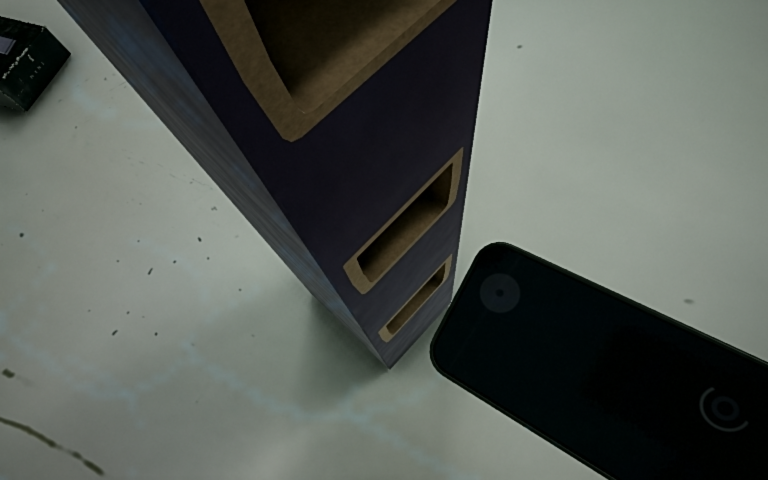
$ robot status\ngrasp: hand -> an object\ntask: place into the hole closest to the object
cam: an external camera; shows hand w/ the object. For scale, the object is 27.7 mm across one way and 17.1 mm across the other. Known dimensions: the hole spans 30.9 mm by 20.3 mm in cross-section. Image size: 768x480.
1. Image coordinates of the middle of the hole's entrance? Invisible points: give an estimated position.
(408, 227)
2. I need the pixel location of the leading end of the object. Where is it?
(461, 300)
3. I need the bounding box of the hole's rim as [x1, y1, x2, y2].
[356, 161, 452, 286]
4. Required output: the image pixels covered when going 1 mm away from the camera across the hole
1.3
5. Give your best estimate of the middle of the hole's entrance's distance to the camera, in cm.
10.8 cm
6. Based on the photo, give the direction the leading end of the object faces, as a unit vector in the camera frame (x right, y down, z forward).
[-0.81, -0.42, 0.40]
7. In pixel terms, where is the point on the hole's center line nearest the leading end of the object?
(480, 285)
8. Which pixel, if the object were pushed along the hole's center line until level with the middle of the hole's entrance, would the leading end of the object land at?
(386, 237)
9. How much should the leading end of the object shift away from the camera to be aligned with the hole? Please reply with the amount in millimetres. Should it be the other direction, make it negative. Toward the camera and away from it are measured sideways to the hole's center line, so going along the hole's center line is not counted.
+8
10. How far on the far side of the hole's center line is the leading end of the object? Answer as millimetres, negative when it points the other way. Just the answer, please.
-8
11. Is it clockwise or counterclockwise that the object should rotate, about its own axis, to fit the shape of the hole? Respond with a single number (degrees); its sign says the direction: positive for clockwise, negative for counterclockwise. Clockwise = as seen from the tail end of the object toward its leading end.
+17
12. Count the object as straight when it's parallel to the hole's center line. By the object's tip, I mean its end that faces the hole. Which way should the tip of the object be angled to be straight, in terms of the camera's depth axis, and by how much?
Toward the camera, 4°
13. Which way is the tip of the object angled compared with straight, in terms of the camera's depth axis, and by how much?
Away from the camera, 4°
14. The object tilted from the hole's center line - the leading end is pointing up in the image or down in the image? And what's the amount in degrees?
down, 12 degrees
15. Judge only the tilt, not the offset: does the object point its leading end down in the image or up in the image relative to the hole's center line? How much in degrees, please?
down, 12 degrees
